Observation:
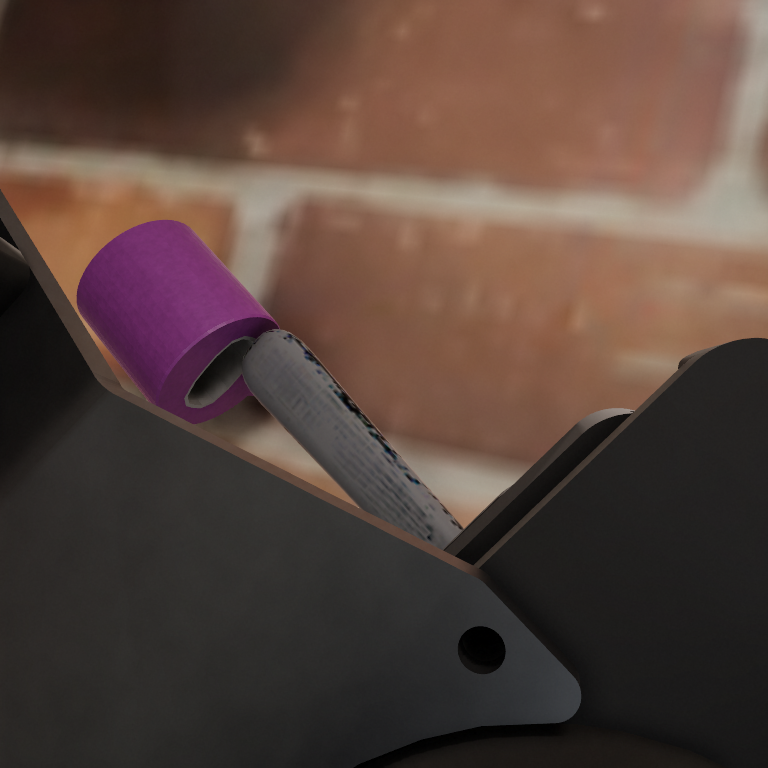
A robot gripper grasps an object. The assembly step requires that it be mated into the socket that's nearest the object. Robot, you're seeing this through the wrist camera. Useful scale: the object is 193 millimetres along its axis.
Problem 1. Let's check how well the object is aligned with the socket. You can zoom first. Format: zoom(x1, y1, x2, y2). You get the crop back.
zoom(120, 160, 460, 500)
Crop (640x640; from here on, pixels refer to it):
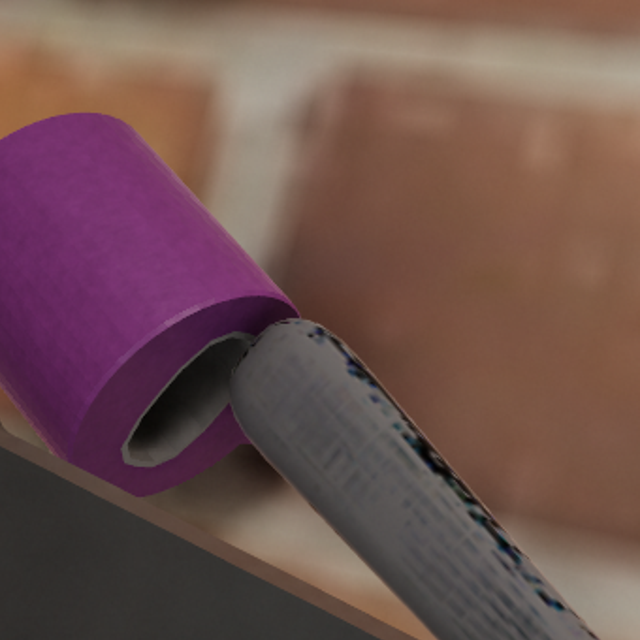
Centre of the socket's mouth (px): (192, 400)
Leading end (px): (258, 348)
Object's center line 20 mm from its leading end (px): (366, 468)
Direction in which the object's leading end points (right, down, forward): [-0.64, -0.67, 0.39]
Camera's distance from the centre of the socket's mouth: 19.9 cm
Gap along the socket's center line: 1.8 mm
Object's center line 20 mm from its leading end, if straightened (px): (365, 469)
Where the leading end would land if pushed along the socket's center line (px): (249, 338)
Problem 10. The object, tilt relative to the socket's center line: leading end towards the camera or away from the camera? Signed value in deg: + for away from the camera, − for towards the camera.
0
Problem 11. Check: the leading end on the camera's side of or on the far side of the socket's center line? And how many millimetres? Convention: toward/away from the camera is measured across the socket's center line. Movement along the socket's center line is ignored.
2.6 mm to the camera's side
